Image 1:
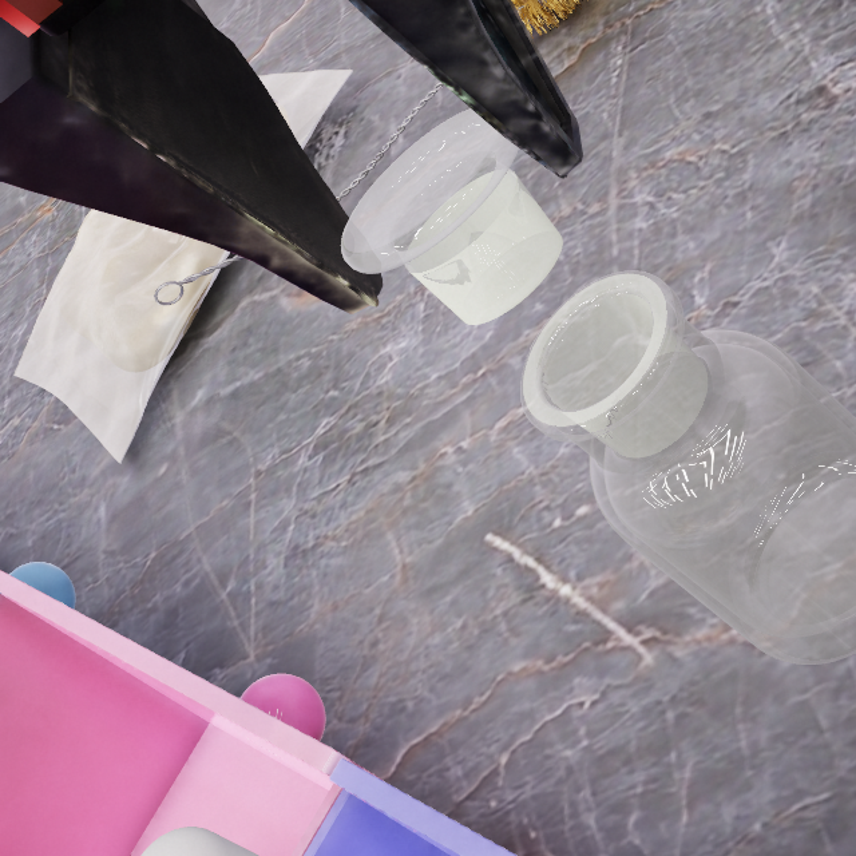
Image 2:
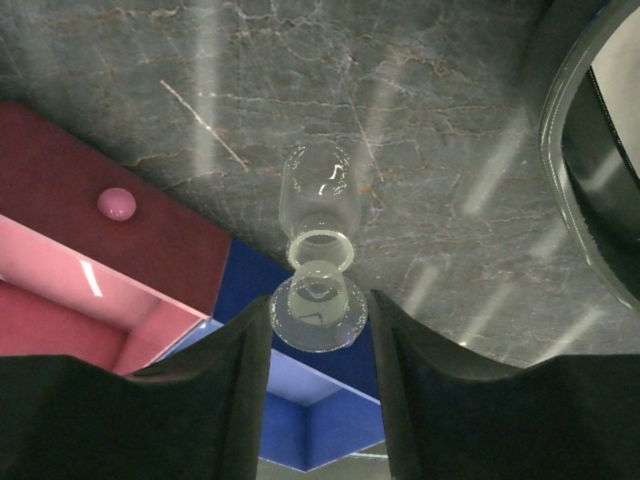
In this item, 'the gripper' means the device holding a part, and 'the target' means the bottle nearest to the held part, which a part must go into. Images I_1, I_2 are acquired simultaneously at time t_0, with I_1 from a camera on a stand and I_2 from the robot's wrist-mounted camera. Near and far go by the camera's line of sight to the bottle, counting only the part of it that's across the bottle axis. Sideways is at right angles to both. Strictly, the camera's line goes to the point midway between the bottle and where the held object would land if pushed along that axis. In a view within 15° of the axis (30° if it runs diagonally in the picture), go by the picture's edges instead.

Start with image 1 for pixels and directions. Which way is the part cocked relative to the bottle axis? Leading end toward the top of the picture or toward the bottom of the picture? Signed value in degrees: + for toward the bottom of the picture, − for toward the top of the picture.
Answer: +6

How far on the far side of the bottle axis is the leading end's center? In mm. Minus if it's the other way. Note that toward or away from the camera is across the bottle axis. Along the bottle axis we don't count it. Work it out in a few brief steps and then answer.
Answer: Image 1: leading end at (511, 277), bottle at (593, 348)
Image 2: leading end at (318, 282), bottle at (321, 254)
Let g be the gap along the axis, d the offset away from image 1's camera, and s the offset downward in image 1
s ≈ 0.1 mm
In image 1 it looks 18.7 mm out along the axis: 0.8 g + 0.6 d = 18.7
In image 2 it looks 11.9 mm out along the axis: 0.68 g - 0.65 d + 0.34 s = 11.9
Solving: g = 20.8 mm, d = 3.5 mm
Final answer: +3.5

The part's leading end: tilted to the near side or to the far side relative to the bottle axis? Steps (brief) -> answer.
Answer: Leading end at (511, 277)
20 mm back along its center line: (437, 195)
If it were straight, that would be at (436, 211)
The difference has a component of 13.0 px to the far side
At about 3.1 px/mm, that's 13.0 / 3.1 = 4.2 mm
Its tail end leans asin(4.2 / 20) = 12° that way, so its leading end points to the near side
Final answer: Near side
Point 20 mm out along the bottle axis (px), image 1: (523, 286)
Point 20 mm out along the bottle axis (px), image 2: (322, 285)
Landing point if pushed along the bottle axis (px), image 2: (317, 250)
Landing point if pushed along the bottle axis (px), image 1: (584, 341)
